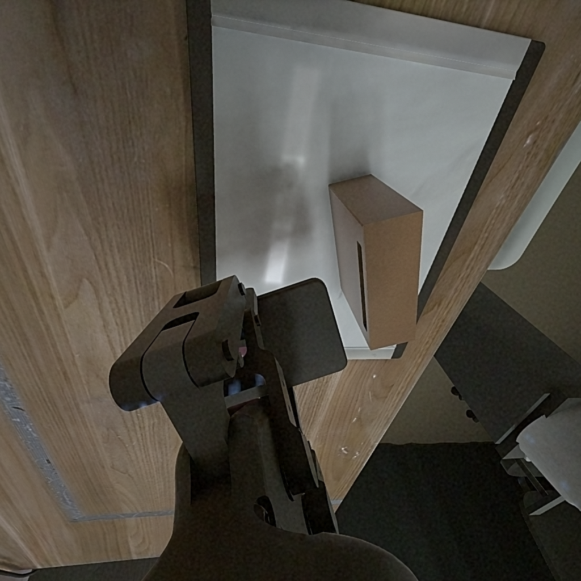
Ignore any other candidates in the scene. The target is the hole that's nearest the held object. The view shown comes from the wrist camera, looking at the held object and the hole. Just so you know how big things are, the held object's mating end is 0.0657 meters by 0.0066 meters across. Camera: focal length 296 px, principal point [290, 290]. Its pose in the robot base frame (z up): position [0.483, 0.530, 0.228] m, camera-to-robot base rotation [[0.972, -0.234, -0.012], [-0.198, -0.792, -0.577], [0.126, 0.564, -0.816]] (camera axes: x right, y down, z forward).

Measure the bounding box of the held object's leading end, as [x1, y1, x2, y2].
[322, 277, 349, 365]
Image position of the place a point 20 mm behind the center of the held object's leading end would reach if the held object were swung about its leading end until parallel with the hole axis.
[304, 331]
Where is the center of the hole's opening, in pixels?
[362, 290]
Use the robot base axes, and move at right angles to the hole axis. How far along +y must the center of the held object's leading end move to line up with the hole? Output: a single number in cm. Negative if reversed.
0.8
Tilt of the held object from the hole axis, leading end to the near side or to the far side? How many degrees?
near side, 1 degree
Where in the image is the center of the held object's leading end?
[336, 323]
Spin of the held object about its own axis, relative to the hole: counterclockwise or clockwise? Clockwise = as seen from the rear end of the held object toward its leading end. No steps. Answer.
counterclockwise
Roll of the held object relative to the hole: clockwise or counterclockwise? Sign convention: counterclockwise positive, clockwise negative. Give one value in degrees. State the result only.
12
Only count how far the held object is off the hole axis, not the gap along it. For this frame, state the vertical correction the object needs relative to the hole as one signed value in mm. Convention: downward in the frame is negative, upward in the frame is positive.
+16 mm
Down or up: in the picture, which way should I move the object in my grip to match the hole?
up
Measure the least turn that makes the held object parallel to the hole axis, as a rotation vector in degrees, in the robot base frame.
[0, -3, -4]
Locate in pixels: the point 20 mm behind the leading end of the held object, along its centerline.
[305, 334]
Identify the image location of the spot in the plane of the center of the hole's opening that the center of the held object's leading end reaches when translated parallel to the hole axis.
[371, 315]
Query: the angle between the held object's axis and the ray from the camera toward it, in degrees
85 degrees
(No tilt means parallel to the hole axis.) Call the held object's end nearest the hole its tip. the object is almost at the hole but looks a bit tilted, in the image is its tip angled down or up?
its tip is angled up.
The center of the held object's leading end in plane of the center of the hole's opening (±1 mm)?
no
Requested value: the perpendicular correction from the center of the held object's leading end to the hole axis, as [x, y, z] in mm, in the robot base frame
[0.0, 8.1, -15.3]
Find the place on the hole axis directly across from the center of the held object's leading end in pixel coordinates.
[329, 298]
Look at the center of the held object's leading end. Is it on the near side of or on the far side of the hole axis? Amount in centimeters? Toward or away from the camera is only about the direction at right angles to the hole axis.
Can't tell exactly from this view: somewhere between 1.5 cm to the near side and 0.3 cm to the near side. I'd look again from closer, or from another side.
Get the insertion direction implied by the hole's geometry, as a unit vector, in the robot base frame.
[1.00, 0.00, 0.00]
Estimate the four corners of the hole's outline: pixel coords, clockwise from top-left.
[356, 239], [361, 246], [367, 332], [363, 324]
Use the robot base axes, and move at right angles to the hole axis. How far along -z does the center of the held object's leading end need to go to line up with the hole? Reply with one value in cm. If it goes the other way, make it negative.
1.5
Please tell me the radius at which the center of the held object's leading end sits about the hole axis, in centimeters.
1.7 cm
